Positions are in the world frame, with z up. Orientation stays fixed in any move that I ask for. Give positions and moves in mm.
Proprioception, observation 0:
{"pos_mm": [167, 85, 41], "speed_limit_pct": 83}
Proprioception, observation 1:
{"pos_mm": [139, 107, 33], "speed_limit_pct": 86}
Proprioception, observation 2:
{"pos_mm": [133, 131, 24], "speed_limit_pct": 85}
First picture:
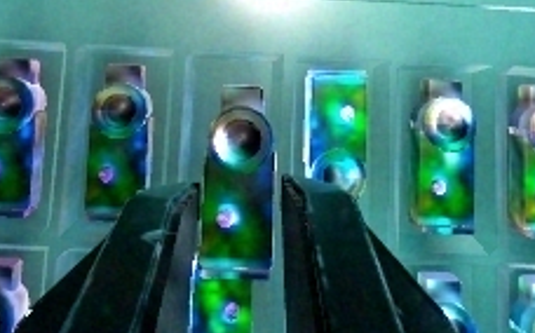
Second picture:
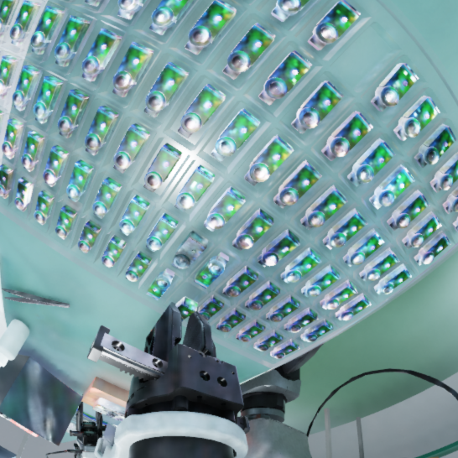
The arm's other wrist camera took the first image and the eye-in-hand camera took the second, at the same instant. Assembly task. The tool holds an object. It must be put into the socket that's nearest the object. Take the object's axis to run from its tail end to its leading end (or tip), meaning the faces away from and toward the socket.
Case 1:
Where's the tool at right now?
[133, 131, 24]
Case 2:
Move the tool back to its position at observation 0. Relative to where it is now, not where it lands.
[34, -46, 17]
